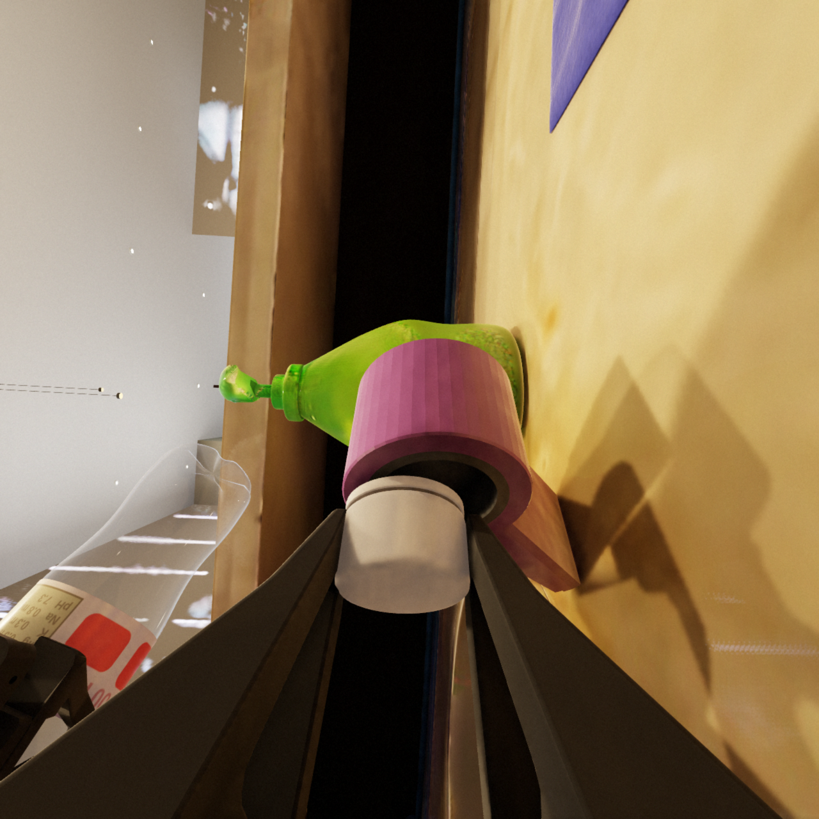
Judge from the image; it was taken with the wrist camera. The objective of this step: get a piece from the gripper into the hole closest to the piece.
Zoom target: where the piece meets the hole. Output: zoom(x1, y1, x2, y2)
zoom(250, 360, 570, 680)
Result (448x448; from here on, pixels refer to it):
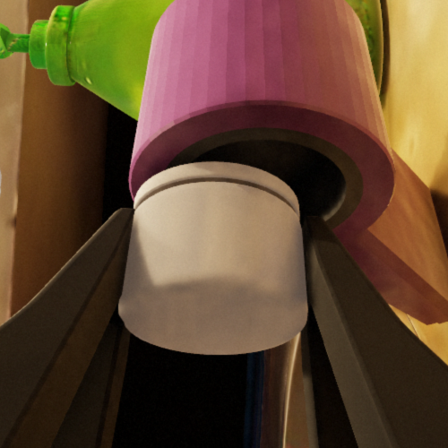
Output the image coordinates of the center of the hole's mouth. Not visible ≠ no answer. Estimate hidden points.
(261, 193)
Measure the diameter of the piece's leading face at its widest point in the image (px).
164 px
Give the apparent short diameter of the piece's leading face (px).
86 px
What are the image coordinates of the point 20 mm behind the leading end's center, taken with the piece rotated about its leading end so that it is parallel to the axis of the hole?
(212, 313)
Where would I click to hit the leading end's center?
(216, 208)
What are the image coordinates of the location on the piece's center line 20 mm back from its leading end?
(212, 315)
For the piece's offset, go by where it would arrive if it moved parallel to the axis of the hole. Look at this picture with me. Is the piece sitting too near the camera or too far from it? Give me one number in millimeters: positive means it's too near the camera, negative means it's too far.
-1.3 mm
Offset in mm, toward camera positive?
-1.3 mm
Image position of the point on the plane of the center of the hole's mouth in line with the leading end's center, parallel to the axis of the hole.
(216, 197)
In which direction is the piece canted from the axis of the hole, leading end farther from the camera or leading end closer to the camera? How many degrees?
closer, 3°
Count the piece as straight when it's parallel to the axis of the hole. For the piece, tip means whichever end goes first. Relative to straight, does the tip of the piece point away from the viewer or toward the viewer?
toward
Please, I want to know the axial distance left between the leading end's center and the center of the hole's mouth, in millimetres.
2.4 mm
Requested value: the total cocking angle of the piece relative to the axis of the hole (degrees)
3°
